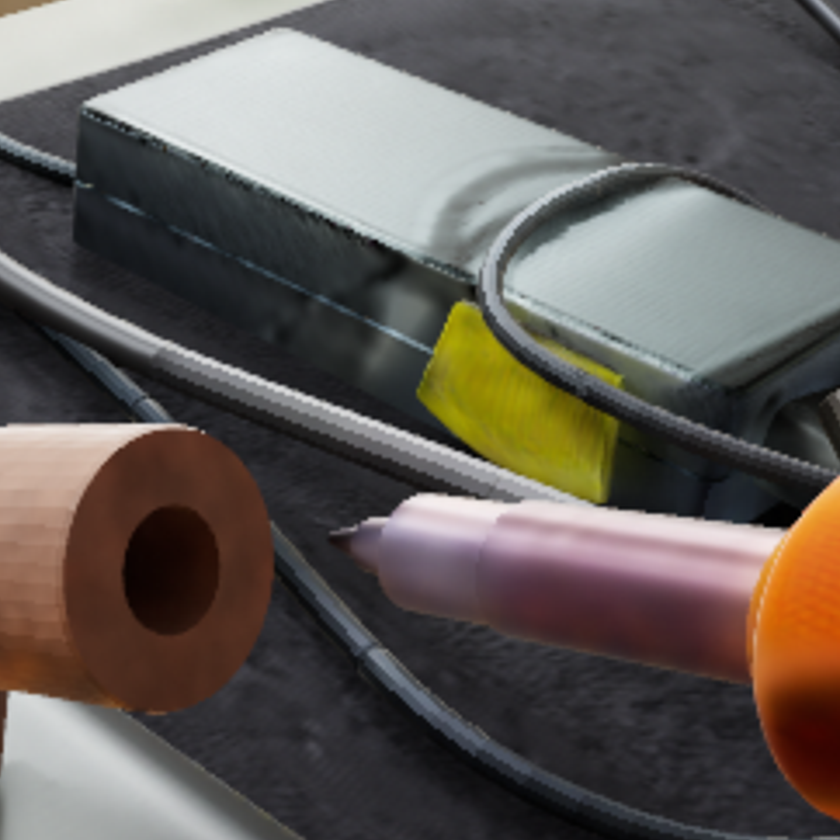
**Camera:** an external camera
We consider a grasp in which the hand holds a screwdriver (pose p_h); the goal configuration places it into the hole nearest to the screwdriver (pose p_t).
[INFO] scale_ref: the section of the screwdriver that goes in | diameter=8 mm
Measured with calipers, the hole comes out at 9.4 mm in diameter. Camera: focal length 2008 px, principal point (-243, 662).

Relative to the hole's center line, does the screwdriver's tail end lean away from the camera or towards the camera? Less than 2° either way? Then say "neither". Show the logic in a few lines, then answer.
Leading end at (332, 538)
30 mm back along its center line: (736, 604)
If it were straight, that would be at (779, 561)
The difference has a component of 34.2 px towards the camera
At about 11.32 px/mm, that's 34.2 / 11.32 = 3.0 mm
Its tail end leans asin(3.0 / 30) = 6° that way, so its leading end points away from the camera
Final answer: Towards
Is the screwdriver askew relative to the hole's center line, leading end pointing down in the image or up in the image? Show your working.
Leading end at (332, 538)
30 mm back along its center line: (736, 604)
If it were straight, that would be at (779, 561)
The difference has a component of 46.1 px down in the image
At about 19.5 px/mm, that's 46.1 / 19.5 = 2.4 mm
Its tail end leans asin(2.4 / 30) = 5° that way, so its leading end points up in the image
Final answer: Up
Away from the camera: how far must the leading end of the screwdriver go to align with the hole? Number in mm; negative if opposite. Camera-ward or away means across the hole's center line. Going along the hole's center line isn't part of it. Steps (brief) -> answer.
Leading end at (332, 538), hole at (172, 570)
Gap along the axis ≈ 16.5 mm
Pushed straight in, it lands at (154, 529)
Its miss has a component of 20.7 px towards the camera
Scale that way ≈ 10.34 px/mm
Offset = 20.7 / 10.34 = 2.0 mm
Final answer: 2.0
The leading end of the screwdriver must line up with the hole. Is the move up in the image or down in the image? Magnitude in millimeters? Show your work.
Leading end at (332, 538), hole at (172, 570)
Gap along the axis ≈ 16.5 mm
Pushed straight in, it lands at (154, 529)
Its miss has a component of 40.1 px up in the image
Scale that way ≈ 14.0 px/mm
Offset = 40.1 / 14.0 = 2.9 mm
Final answer: Down, 2.9 mm
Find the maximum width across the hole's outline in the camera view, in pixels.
132 px
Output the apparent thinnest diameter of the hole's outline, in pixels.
97 px
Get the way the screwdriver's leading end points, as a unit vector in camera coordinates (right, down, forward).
[-0.43, -0.17, 0.88]
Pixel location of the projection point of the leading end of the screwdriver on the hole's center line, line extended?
(350, 583)
